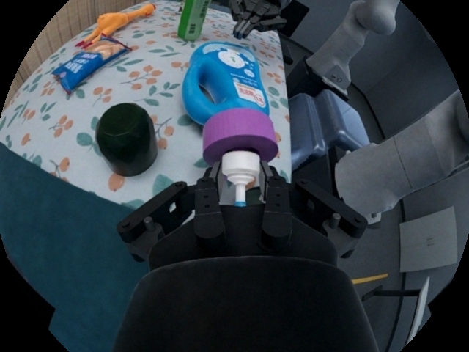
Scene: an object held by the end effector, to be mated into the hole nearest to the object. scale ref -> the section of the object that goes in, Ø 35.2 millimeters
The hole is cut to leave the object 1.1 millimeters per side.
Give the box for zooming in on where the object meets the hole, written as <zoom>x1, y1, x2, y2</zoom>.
<zoom>180, 110, 300, 230</zoom>
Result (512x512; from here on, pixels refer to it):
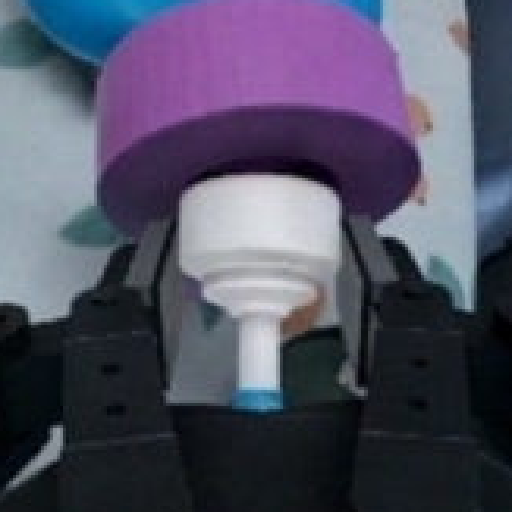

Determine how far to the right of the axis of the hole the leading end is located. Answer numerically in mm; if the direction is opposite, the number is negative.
0

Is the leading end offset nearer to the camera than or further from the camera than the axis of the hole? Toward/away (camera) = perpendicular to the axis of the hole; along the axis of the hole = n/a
Nearer

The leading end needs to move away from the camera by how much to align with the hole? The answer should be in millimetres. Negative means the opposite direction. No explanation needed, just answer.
3

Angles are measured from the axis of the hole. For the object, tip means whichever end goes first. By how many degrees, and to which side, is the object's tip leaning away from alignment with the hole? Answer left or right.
5.9 degrees, right

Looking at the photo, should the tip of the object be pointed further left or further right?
It should be pointed further left.

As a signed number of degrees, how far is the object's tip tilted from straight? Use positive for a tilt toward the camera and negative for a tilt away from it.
+6.3°

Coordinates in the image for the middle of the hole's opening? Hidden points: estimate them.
[260, 197]

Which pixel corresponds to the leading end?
[260, 202]

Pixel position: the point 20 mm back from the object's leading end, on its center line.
[259, 290]

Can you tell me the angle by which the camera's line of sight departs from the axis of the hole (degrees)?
63.6

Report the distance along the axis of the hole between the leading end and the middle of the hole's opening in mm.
3 mm

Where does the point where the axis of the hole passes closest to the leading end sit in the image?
[261, 209]

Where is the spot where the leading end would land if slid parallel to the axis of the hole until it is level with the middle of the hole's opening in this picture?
[259, 190]
